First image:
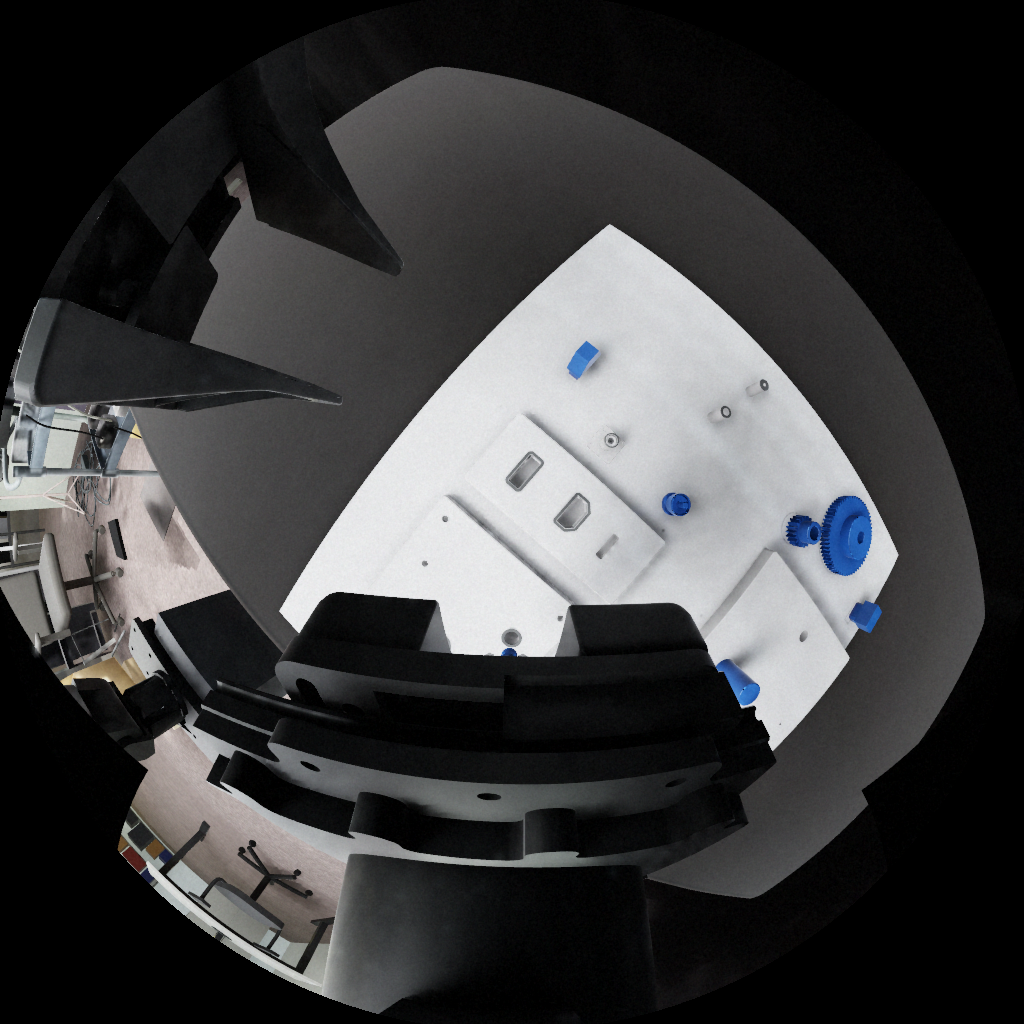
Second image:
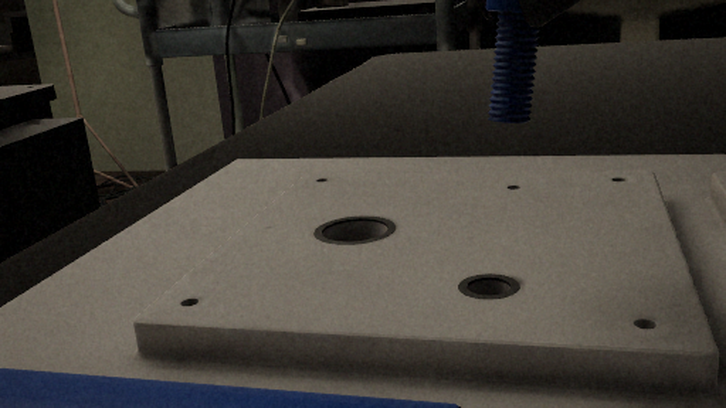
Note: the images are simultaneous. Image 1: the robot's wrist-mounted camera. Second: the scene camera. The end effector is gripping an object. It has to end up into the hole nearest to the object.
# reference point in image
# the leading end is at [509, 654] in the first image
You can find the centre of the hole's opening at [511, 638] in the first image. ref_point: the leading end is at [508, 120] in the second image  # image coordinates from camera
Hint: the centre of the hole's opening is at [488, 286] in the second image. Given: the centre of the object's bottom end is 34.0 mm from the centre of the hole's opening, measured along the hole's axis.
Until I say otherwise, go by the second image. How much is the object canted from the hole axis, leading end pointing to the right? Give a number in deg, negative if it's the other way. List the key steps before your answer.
Leading end at [508, 120]
20 mm back along its center line: [519, 13]
If it were straight, that would be at [506, 13]
The difference has a component of 13.2 px to the right
At about 5.52 px/mm, that's 13.2 / 5.52 = 2.4 mm
Its back end leans asin(2.4 / 20) = 7° that way, so its leading end points to the left
Answer: -7
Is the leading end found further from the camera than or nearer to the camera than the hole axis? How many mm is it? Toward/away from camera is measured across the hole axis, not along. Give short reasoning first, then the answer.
The second image: leading end at [508, 120], hole at [488, 286]
The first image: leading end at [509, 654], hole at [511, 638]
Let g be the gap along the axis, d the offset away from the second image's camera, and s the offset to the right in the second image
s ≈ 4.7 mm
In the second image it looks 31.7 mm out along the axis: 0.91 g + 0.41 d - 0.01 s = 31.7
In the first image it looks 0.3 mm across the axis (right is positive): -0.89 d + 0.45 s = 0.3
Solving: g = 34.0 mm, d = 2.0 mm
Answer: Further, 2.0 mm
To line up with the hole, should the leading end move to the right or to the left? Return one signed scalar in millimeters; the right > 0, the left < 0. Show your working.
Leading end at [508, 120], hole at [488, 286]
Gap along the axis ≈ 34.0 mm
Pushed straight in, it lands at [511, 282]
Its miss has a component of 23.2 px to the right
Scale that way ≈ 4.94 px/mm
Offset = 23.2 / 4.94 = 4.7 mm
Answer: -4.7
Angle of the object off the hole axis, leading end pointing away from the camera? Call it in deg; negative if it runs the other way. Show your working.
If it were straight, the object would be seen about 78° from end-on
It's seen about 83° from end-on
Its back end leans 83 - 78 = 5° further from the camera, so its leading end points nearer to the camera
Answer: -5
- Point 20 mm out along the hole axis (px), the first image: [509, 652]
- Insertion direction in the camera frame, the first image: [0.06, -0.05, 1.00]
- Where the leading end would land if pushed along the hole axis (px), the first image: [513, 630]
